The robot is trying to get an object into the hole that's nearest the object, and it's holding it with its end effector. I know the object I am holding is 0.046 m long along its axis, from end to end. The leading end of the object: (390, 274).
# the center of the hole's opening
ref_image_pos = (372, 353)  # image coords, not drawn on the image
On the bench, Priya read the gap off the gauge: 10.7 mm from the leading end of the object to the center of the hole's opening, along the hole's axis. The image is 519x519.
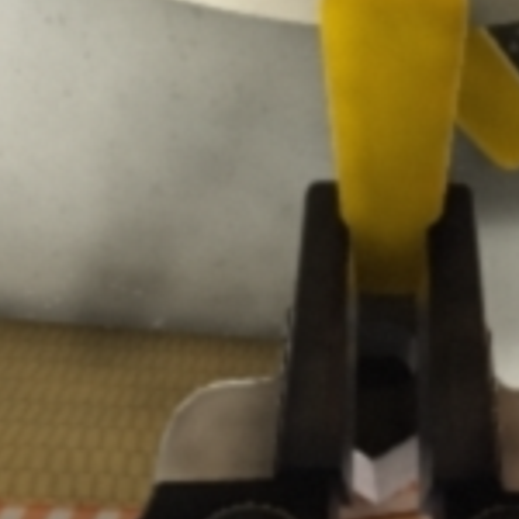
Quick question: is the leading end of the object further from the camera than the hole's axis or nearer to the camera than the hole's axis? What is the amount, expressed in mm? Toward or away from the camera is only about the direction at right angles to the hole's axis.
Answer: 8 mm further
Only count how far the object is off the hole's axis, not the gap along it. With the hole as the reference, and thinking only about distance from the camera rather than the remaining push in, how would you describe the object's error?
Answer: Further from the camera than the target
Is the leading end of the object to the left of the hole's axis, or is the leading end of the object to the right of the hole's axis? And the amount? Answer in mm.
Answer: 3 mm right
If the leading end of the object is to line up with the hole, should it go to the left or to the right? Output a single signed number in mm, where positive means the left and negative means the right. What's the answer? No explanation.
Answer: 3
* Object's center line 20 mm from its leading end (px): (391, 186)
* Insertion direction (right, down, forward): [0.01, 0.54, 0.84]
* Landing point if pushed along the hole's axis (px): (390, 307)
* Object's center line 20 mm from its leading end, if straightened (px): (391, 189)
